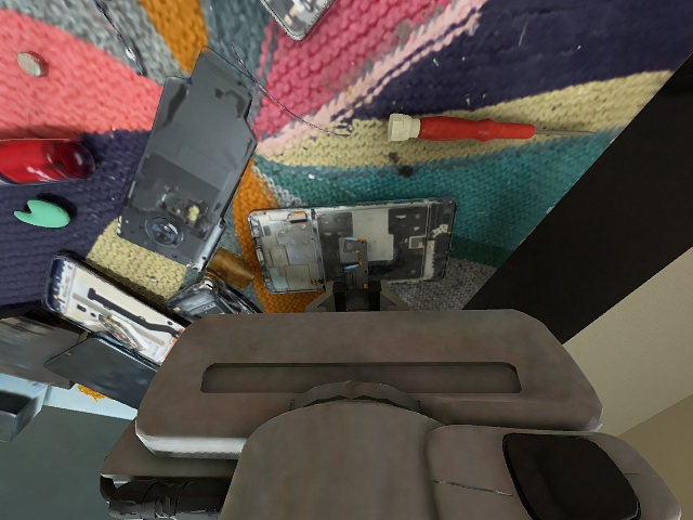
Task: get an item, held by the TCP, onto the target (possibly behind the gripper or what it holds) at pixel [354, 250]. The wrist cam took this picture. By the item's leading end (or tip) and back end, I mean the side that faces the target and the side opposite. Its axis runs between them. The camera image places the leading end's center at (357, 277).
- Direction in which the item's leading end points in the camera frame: [0.03, -0.52, 0.86]
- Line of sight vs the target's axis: 29.7°
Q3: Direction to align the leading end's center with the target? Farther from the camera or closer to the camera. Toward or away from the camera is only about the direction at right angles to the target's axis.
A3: Closer
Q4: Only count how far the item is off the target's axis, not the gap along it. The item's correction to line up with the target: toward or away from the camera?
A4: Toward
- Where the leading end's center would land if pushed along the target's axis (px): (355, 264)
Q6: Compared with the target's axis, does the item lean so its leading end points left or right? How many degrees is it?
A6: Right, 3.2°
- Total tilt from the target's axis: 3.3°
